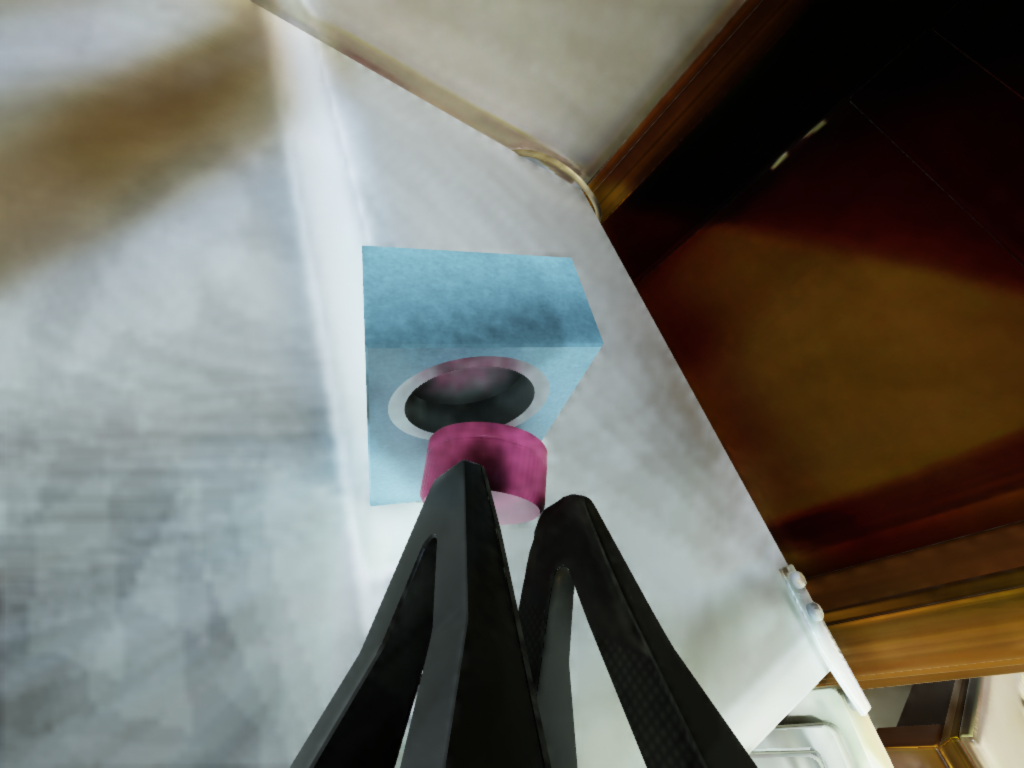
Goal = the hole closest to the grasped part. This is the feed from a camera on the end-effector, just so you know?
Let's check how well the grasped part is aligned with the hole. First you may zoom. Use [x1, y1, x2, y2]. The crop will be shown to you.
[260, 320, 550, 610]
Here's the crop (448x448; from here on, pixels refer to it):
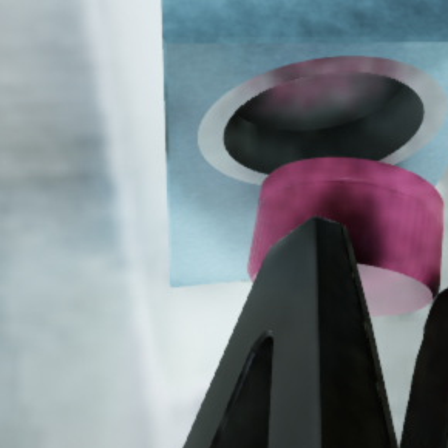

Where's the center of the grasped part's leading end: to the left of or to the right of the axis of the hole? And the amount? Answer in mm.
2.4 mm right

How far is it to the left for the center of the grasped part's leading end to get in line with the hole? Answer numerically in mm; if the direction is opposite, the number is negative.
2.4

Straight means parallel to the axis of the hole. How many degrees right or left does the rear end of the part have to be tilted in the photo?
15° right.

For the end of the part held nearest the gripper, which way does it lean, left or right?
left

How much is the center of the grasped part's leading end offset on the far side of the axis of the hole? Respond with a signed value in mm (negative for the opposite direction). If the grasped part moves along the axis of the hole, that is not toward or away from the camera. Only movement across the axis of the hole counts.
13.6

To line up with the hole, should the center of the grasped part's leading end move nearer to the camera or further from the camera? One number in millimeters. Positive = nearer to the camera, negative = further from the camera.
13.6
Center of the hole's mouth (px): (326, 130)
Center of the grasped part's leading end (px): (352, 197)
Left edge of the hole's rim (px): (225, 148)
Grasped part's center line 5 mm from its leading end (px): (349, 225)
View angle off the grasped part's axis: 66°
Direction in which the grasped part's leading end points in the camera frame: [0.07, -0.85, 0.53]
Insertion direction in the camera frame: [-0.19, -0.83, 0.52]
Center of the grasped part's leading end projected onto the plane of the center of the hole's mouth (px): (346, 166)
